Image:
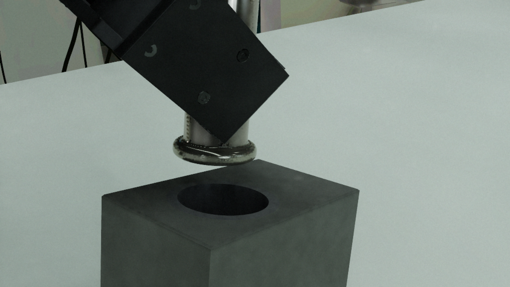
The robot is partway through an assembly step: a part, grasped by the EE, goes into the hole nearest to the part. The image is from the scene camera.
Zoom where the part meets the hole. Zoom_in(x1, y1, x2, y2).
zoom_in(110, 87, 310, 287)
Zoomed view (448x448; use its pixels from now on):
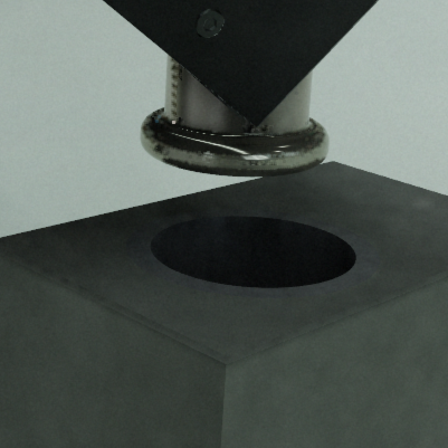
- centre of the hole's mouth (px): (253, 248)
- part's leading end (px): (234, 153)
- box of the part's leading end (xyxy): [139, 130, 326, 180]
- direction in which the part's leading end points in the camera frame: [-0.08, 0.97, 0.23]
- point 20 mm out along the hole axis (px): (264, 100)
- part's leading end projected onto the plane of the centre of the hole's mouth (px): (229, 223)
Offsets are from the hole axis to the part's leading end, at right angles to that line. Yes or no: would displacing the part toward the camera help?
Yes
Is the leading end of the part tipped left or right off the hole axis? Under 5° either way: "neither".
neither
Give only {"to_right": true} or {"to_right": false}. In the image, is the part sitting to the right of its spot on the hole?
{"to_right": false}
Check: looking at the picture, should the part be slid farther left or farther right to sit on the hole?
Farther right
